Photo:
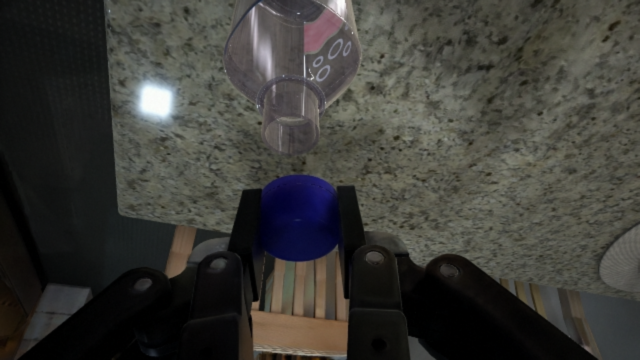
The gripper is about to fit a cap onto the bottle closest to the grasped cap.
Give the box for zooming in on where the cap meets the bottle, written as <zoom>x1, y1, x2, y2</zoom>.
<zoom>200, 70, 420, 290</zoom>
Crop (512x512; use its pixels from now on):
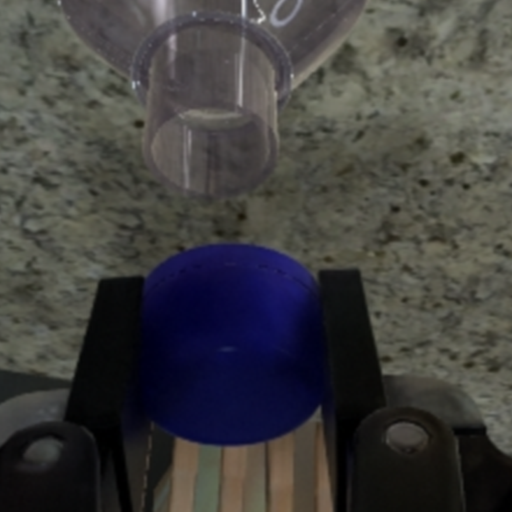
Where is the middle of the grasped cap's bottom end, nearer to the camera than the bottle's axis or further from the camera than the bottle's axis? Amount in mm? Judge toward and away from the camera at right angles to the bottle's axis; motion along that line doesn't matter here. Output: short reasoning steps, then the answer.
Leading end at (230, 302), bottle at (210, 152)
Gap along the axis ≈ 32.6 mm
Pushed straight on, it lands at (231, 163)
Its miss has a component of 10.5 px further from the camera
Scale that way ≈ 3.88 px/mm
Offset = 10.5 / 3.88 = 2.7 mm
Final answer: 2.7 mm further
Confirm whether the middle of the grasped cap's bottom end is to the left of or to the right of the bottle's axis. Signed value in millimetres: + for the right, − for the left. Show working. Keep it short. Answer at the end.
Leading end at (230, 302), bottle at (210, 152)
Gap along the axis ≈ 32.6 mm
Pushed straight on, it lands at (231, 163)
Its miss has a component of 20.5 px to the right
Scale that way ≈ 5.36 px/mm
Offset = 20.5 / 5.36 = 3.8 mm
Final answer: 3.8
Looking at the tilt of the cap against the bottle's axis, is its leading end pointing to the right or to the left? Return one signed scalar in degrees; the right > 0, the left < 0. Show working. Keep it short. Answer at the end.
Leading end at (230, 302)
10 mm back along its center line: (230, 352)
If it were straight, that would be at (230, 353)
The difference has a component of 0.4 px to the right
At about 6.38 px/mm, that's 0.4 / 6.38 = 0.1 mm
Its back end leans asin(0.1 / 10) = 1° that way, so its leading end points to the left
Final answer: -1
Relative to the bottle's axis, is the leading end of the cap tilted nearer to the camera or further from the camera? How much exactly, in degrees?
1 degree further
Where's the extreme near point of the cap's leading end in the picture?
(232, 241)
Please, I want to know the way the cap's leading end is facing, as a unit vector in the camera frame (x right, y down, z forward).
[-0.04, -0.75, 0.66]
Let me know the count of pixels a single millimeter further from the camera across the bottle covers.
3.9
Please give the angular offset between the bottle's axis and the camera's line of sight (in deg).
43
